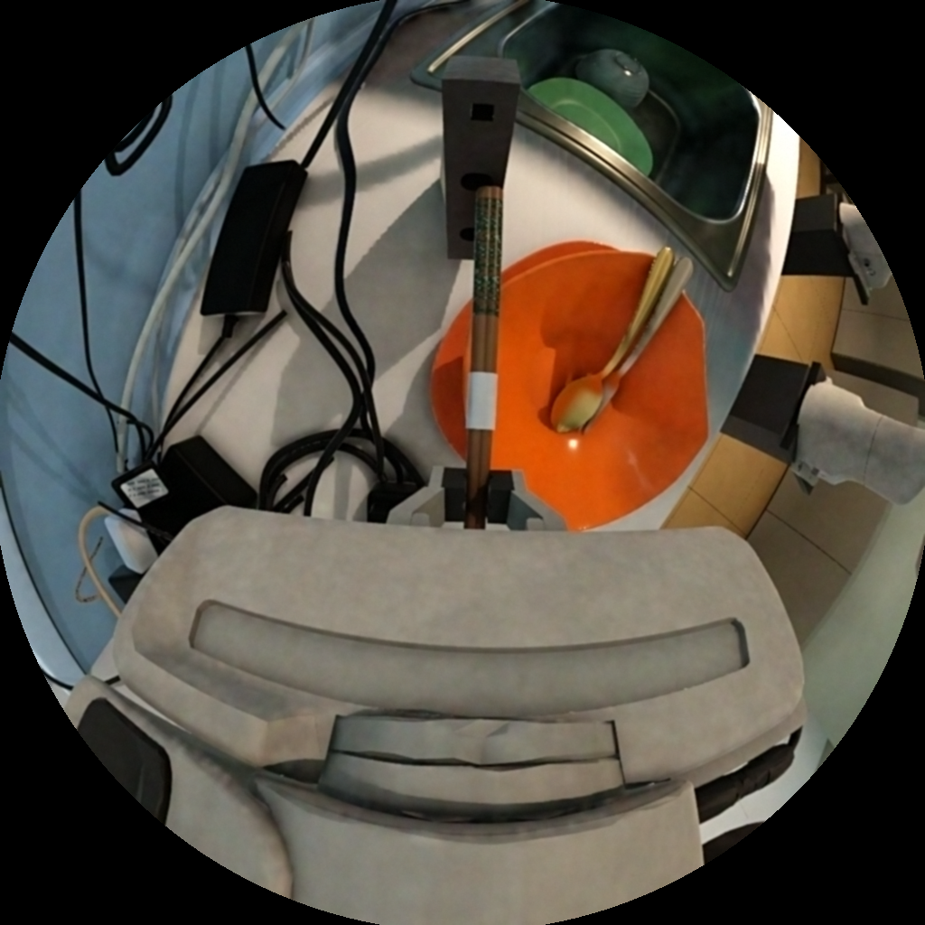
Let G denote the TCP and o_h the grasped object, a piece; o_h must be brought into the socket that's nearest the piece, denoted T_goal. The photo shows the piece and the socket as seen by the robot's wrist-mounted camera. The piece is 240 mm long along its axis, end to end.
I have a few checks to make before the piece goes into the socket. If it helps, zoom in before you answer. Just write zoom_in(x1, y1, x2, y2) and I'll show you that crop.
zoom_in(440, 130, 560, 250)
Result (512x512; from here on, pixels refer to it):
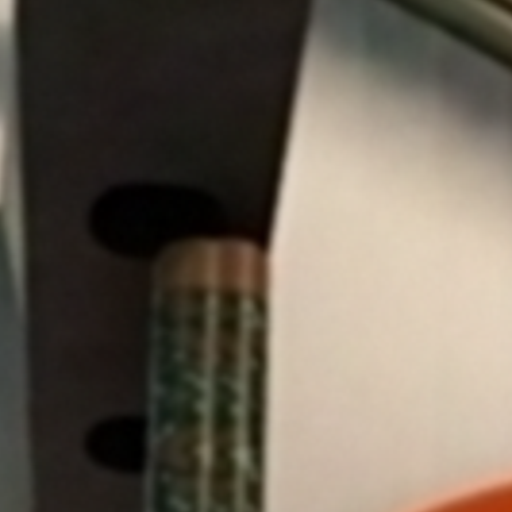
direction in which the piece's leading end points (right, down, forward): [0.05, -0.99, -0.10]
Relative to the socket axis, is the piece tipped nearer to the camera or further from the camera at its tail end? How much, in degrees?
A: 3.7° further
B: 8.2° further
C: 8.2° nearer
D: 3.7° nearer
B
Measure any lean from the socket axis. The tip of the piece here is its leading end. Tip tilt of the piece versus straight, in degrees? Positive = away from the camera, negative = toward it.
-8.2°
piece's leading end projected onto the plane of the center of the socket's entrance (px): [214, 235]
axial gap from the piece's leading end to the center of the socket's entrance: 5.4 mm
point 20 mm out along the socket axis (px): [152, 323]
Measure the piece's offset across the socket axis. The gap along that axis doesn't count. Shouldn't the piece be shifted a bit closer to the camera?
Yes
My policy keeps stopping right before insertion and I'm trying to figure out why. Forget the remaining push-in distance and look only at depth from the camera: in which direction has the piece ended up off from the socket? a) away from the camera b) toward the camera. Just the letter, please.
a
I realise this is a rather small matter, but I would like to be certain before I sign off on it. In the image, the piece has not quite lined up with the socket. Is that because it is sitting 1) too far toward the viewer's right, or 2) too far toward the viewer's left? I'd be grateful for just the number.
1
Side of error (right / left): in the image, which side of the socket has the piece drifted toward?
Right
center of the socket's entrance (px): [158, 222]
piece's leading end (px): [213, 261]
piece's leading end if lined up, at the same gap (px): [157, 248]
